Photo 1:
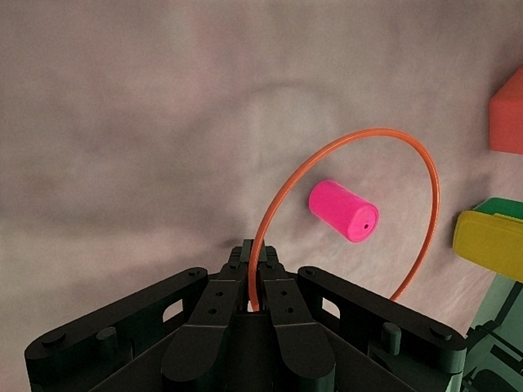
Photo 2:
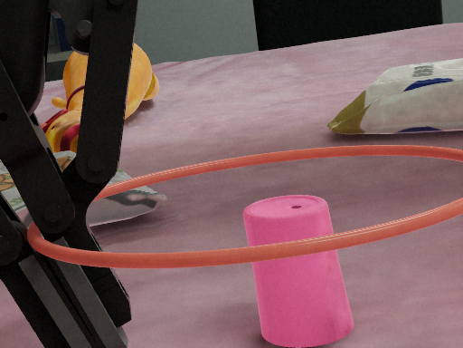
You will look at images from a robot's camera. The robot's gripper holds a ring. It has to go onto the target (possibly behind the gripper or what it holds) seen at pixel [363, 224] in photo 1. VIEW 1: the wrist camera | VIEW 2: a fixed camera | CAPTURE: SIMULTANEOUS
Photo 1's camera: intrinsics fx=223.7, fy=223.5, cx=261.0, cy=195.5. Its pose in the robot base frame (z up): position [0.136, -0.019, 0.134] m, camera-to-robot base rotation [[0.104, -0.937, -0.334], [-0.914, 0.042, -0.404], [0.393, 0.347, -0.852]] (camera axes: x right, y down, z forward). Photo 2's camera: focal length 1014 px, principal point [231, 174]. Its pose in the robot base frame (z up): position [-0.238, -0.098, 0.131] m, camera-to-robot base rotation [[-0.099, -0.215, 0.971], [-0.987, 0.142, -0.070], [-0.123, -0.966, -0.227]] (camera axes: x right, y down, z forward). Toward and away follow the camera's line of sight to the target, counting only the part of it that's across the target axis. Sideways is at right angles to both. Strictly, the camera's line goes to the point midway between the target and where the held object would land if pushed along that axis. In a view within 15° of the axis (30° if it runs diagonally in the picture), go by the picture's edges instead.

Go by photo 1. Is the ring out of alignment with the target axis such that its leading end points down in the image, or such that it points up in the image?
Down
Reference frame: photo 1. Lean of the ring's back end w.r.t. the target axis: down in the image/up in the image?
Up
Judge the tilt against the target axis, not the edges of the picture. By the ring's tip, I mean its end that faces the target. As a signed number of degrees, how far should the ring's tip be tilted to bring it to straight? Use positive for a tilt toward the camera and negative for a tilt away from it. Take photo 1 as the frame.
+2°
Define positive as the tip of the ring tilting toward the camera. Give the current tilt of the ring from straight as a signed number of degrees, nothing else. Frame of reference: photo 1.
-2
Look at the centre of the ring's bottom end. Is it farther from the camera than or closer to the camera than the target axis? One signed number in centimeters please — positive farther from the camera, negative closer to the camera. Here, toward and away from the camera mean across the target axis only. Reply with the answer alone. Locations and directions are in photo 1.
-0.03
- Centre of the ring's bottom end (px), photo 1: [356, 248]
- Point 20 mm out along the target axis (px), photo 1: [391, 240]
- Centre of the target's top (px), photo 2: [284, 206]
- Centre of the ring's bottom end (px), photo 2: [263, 201]
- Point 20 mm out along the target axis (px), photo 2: [277, 146]
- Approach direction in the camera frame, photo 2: [0.12, 0.97, 0.23]
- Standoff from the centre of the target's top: 0.61 cm
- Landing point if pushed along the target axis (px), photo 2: [266, 220]
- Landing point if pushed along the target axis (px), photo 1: [349, 243]
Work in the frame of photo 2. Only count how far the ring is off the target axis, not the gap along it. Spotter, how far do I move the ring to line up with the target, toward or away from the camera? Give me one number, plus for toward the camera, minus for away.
-14.0 mm
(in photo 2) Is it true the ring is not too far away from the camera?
Yes
